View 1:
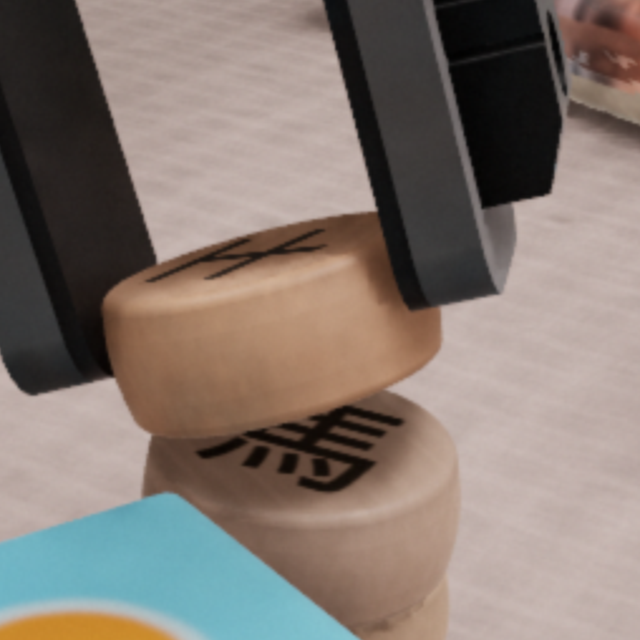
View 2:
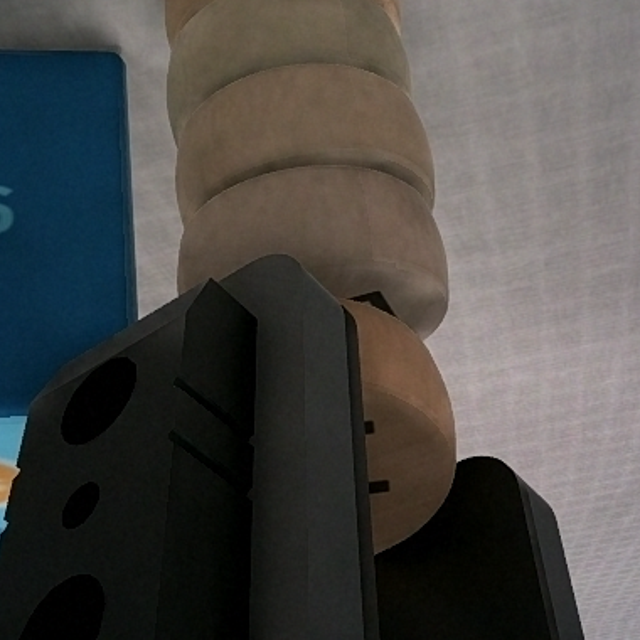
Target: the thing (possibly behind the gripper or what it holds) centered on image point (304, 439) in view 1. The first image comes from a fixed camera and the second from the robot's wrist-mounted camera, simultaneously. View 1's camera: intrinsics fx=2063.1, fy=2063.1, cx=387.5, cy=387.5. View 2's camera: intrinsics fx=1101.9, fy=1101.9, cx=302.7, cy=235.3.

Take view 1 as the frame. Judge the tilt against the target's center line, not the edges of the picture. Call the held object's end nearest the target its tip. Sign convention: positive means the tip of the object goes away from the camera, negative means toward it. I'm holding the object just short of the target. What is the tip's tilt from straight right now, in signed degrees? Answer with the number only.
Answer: -13

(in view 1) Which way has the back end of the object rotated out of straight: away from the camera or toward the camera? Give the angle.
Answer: Away from the camera, 13°

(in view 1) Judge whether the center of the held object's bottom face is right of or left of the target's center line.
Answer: Left

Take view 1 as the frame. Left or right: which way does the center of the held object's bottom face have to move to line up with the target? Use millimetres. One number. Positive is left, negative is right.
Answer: -1.2

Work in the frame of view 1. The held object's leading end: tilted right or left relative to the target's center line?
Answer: Right

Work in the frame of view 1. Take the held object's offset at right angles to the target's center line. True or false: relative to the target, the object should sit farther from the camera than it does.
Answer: True

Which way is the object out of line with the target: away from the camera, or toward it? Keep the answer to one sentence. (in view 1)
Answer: It is out of line toward the camera.
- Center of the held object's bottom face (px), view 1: [291, 386]
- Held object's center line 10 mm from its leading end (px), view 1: [257, 260]
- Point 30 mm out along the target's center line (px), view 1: [320, 72]
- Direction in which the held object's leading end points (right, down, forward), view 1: [0.25, 0.94, 0.23]
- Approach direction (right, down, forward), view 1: [-0.06, 0.89, 0.45]
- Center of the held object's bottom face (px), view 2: [302, 392]
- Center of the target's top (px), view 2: [319, 329]
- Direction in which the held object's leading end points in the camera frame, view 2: [-0.07, -0.62, 0.78]
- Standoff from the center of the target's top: 5.7 mm
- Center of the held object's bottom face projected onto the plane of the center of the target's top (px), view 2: [294, 335]
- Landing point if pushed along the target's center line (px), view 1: [288, 451]
